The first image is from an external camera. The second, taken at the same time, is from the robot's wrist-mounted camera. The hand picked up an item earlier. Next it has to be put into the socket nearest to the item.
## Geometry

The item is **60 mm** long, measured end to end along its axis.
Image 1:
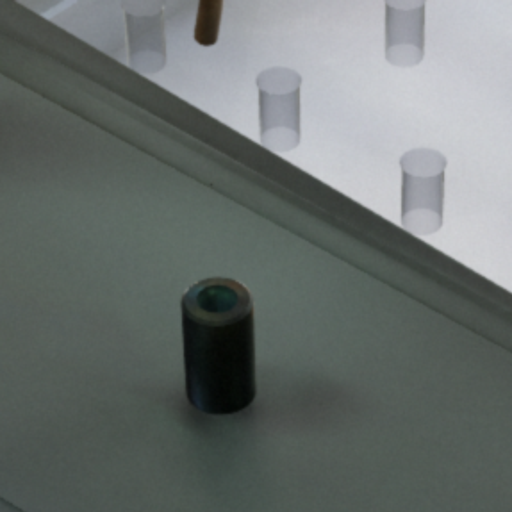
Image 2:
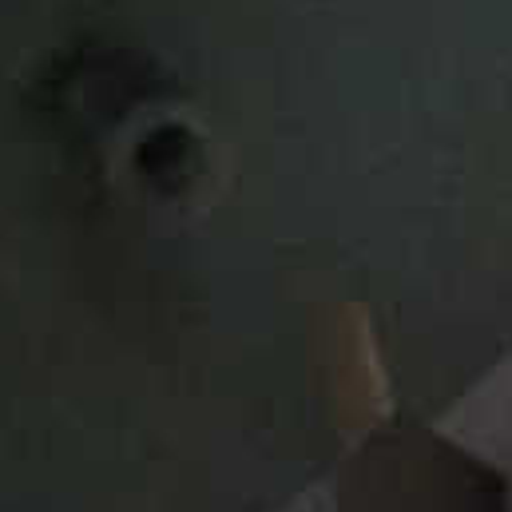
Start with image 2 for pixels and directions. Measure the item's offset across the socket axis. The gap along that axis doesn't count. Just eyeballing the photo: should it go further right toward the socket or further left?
It should go further left.

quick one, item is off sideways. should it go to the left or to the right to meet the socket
to the left

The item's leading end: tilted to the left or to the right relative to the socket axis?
Right

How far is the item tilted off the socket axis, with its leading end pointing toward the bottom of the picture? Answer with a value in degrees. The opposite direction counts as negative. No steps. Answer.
-11

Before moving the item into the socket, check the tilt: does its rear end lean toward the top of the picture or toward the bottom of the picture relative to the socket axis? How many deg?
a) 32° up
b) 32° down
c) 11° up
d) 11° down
d

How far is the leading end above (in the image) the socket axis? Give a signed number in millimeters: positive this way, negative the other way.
1

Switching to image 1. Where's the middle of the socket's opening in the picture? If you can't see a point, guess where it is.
(217, 298)

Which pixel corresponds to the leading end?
(205, 38)

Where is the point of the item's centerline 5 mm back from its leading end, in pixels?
(211, 4)

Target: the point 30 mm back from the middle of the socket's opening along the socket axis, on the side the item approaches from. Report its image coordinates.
(207, 82)

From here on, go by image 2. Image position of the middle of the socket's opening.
(171, 160)

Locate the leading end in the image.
(339, 318)

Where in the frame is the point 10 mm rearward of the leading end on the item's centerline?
(367, 421)

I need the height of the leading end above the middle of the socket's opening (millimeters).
34

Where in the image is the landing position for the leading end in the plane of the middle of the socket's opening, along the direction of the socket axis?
(197, 150)

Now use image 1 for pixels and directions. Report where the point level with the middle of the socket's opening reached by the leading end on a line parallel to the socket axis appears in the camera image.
(216, 288)
